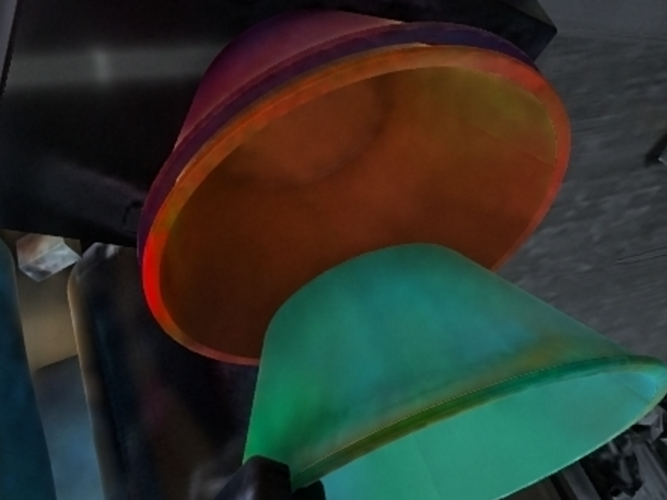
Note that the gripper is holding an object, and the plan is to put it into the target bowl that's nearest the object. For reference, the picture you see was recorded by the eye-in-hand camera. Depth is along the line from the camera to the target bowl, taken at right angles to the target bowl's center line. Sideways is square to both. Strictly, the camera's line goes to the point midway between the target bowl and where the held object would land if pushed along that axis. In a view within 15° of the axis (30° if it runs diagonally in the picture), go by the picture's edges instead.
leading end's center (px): (363, 306)
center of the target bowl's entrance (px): (362, 243)
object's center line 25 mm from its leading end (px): (396, 378)
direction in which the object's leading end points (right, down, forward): [-0.30, -0.80, 0.52]
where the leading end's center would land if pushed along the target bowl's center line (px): (358, 295)
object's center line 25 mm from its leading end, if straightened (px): (396, 376)
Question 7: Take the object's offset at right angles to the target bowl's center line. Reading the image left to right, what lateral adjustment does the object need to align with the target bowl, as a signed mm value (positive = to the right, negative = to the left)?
+7.6 mm
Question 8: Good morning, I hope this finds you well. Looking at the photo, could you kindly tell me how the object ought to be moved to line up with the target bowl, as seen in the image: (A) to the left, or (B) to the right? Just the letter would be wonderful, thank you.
B
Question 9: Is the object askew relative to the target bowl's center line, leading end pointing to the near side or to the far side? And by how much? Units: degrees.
near side, 4°
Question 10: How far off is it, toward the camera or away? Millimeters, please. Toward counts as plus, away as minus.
-24.7 mm
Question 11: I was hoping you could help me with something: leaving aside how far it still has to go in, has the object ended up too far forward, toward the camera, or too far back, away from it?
back
